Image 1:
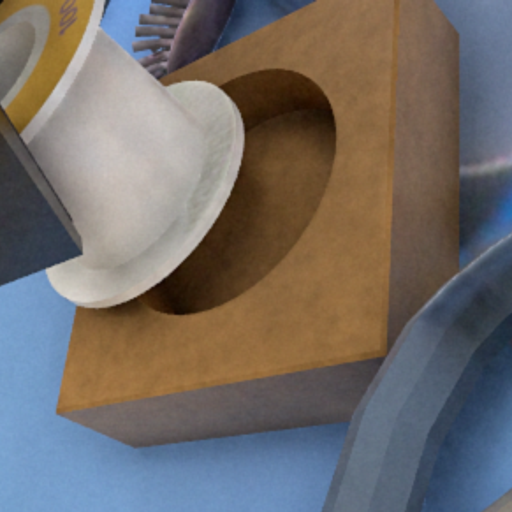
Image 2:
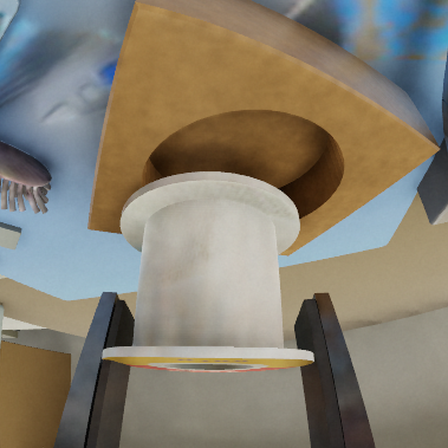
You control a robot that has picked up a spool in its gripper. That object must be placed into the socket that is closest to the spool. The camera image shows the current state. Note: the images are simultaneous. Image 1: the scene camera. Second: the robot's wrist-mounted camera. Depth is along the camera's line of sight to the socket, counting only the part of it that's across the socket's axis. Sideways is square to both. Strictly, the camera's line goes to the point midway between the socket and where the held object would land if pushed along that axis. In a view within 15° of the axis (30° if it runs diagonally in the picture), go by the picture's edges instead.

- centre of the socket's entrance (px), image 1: (217, 188)
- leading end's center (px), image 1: (141, 194)
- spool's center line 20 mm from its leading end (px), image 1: (67, 135)
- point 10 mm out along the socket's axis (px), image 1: (182, 161)
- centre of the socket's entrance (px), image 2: (244, 187)
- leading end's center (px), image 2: (209, 228)
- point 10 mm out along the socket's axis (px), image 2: (249, 223)
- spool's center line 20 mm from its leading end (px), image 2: (208, 297)
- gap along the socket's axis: 3 mm
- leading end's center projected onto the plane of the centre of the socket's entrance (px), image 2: (209, 218)
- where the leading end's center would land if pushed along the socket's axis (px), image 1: (152, 202)
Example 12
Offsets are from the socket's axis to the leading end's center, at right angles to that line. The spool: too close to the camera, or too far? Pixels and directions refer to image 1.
Too far
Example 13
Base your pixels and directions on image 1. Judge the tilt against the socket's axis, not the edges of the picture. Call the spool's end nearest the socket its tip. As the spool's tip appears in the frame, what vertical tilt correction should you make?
Tip tilted up
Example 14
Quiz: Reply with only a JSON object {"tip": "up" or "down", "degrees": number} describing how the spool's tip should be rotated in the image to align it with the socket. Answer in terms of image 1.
{"tip": "up", "degrees": 3}
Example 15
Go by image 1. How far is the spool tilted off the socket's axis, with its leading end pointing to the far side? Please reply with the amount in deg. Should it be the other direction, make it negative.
-3
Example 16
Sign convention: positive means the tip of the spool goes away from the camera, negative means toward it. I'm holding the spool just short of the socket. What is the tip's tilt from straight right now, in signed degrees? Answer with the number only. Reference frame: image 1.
-3
